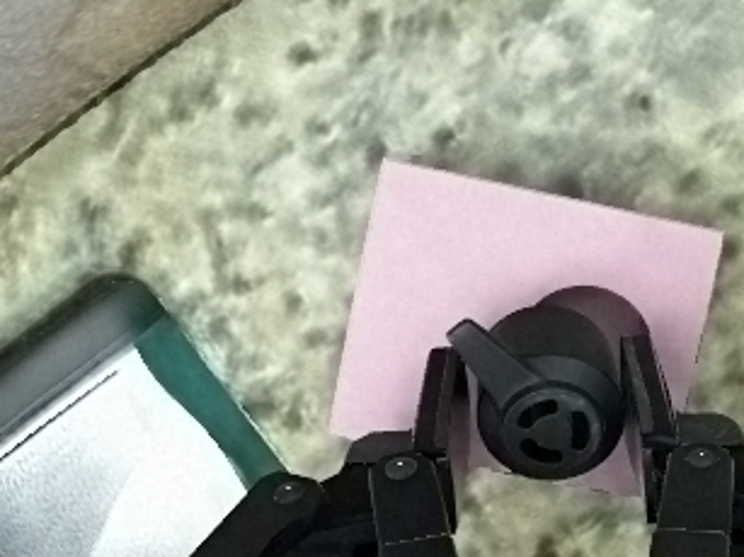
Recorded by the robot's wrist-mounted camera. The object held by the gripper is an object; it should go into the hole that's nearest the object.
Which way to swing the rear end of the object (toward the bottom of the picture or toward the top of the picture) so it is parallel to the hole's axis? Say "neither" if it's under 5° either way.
Up
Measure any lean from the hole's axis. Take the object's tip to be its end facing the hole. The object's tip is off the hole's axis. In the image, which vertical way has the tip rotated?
Up
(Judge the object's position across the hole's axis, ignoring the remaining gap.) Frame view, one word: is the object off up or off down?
down
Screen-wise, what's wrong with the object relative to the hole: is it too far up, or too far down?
It's too far down on the screen.
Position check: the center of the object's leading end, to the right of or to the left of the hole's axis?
Left
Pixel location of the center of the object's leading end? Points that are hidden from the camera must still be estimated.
(545, 365)
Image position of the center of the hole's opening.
(584, 351)
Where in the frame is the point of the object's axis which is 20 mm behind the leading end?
(551, 405)
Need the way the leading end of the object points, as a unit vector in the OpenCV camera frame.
[-0.08, -0.25, 0.97]
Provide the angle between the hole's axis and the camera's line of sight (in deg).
10.3
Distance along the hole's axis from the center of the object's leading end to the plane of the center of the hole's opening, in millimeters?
Can't tell exactly when looking along the axis: about 1 to 24 mm. A side view would help.
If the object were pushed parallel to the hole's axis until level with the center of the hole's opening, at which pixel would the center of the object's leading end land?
(544, 361)
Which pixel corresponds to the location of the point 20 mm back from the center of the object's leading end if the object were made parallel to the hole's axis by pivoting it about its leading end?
(549, 382)
